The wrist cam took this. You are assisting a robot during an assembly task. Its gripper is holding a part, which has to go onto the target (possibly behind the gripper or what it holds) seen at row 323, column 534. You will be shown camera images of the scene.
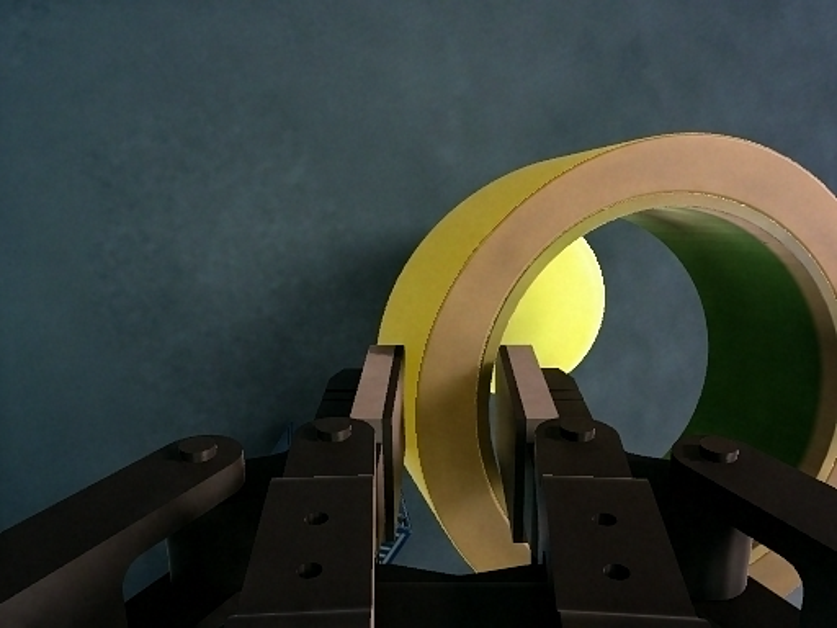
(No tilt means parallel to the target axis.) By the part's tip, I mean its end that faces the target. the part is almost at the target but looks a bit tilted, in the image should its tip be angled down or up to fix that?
its tip should be angled up.
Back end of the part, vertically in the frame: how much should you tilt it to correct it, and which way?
8°, down
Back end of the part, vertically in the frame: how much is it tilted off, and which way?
8°, up
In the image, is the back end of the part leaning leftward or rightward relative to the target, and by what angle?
Rightward, 3°
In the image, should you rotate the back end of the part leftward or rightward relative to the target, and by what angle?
Leftward, 3°
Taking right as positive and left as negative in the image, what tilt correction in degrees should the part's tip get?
3°
